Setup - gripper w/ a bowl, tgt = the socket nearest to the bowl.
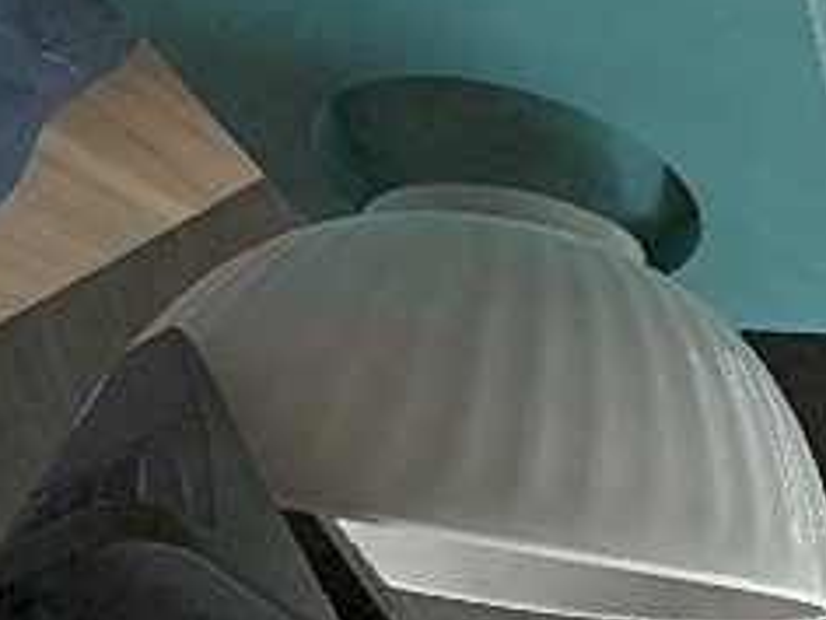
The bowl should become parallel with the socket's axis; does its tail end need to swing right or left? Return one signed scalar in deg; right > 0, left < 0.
-6
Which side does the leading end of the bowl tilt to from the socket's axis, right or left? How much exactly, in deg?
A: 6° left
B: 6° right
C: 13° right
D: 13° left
A
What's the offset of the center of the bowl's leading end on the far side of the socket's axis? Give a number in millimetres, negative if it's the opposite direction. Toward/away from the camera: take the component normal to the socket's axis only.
+4.1
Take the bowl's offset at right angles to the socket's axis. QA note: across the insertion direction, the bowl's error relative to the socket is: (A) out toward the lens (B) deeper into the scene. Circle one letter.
B
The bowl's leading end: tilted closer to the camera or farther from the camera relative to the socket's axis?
closer
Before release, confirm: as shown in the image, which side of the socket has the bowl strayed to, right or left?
Right
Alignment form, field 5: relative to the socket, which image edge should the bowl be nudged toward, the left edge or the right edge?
Left edge
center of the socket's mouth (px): [501, 197]
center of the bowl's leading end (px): [502, 246]
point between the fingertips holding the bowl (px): [183, 362]
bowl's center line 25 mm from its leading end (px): [480, 367]
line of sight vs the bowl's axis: 69°
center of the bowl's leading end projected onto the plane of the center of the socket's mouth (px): [513, 211]
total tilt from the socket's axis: 7°
